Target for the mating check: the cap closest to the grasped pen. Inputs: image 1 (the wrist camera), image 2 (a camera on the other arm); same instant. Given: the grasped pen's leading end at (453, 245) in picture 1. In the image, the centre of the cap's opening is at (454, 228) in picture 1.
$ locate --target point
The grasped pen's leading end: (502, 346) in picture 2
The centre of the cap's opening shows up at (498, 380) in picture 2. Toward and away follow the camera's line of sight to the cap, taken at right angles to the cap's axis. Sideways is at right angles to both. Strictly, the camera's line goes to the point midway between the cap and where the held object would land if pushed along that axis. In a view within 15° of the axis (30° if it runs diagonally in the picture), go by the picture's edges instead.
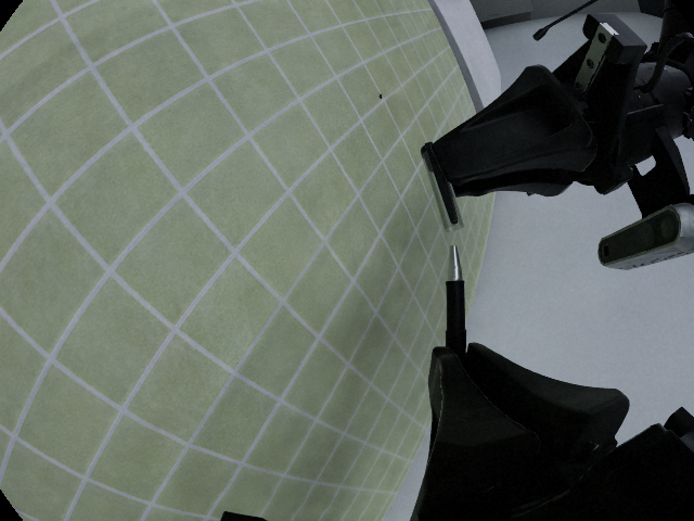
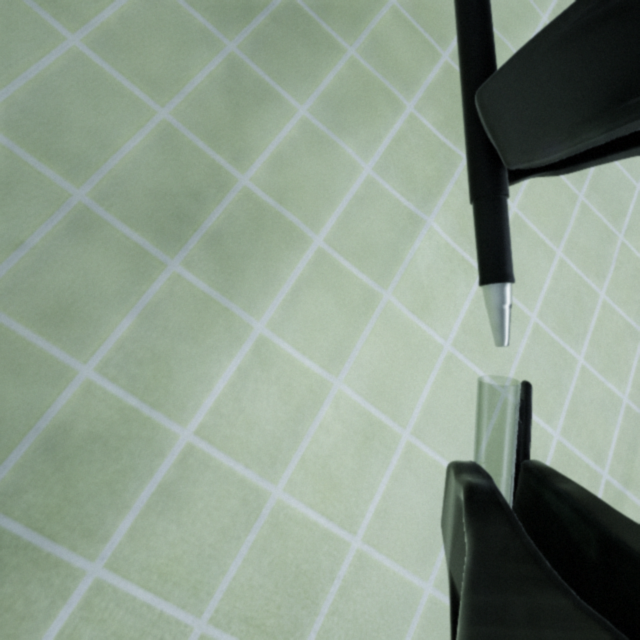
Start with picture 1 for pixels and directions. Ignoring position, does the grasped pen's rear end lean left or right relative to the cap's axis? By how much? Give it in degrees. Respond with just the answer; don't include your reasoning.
Left, 11°
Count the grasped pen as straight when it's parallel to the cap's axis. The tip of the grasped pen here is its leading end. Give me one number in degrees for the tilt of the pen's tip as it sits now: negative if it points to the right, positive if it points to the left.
-11°
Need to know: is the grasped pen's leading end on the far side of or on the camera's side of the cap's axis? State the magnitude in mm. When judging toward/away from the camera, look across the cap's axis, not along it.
Camera's side, 1.9 mm
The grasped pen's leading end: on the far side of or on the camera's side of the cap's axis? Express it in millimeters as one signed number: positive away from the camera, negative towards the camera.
-1.9
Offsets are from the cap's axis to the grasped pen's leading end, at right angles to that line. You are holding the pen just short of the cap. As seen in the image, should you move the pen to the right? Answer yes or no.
Yes
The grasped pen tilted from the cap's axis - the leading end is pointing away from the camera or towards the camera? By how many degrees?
Towards, 3°
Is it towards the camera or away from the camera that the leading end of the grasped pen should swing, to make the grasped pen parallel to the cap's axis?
Away
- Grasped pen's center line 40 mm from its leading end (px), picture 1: (455, 337)
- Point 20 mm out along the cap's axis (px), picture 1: (465, 271)
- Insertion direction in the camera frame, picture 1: [-0.17, -0.96, 0.22]
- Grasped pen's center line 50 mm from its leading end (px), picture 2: (485, 148)
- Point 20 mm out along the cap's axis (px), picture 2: (503, 297)
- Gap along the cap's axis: 7.8 mm
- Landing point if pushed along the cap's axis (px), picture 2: (500, 377)
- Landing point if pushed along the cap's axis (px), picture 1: (448, 229)
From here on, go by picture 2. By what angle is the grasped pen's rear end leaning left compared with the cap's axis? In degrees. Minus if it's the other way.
8
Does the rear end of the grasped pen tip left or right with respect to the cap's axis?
Left
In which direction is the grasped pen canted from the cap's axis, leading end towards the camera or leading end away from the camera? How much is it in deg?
Towards, 8°
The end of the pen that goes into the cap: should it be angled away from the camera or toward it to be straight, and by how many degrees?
Away from the camera, 8°
